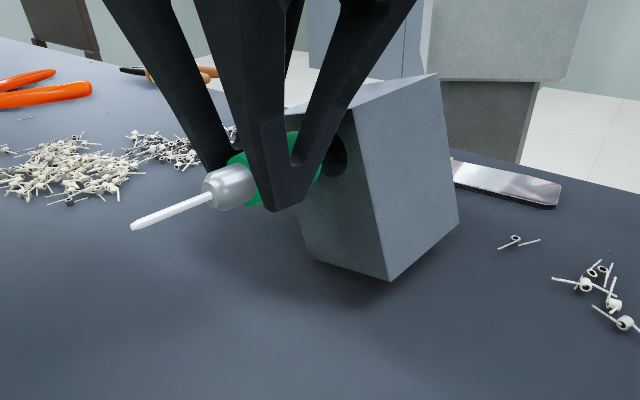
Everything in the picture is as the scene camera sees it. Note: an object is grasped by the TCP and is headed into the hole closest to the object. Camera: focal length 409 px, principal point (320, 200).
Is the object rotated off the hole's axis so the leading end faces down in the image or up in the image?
down
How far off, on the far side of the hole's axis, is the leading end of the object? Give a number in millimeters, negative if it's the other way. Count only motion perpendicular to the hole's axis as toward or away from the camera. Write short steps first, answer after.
Leading end at (302, 157), hole at (326, 152)
Gap along the axis ≈ 9.4 mm
Pushed straight in, it lands at (321, 148)
Its miss has a component of 3.1 px away from the camera
Scale that way ≈ 1.78 px/mm
Offset = 3.1 / 1.78 = 1.7 mm
Answer: 1.7
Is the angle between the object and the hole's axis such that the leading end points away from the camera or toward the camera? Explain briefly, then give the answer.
Leading end at (302, 157)
50 mm back along its center line: (175, 209)
If it were straight, that would be at (170, 218)
The difference has a component of 7.2 px toward the camera
At about 1.17 px/mm, that's 7.2 / 1.17 = 6.2 mm
Its tail end leans asin(6.2 / 50) = 7° that way, so its leading end points away from the camera
Answer: away
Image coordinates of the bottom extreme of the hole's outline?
(338, 177)
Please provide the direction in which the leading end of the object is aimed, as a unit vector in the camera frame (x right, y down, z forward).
[0.64, -0.35, 0.68]
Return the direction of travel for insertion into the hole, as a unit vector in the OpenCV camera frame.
[0.70, -0.40, 0.59]
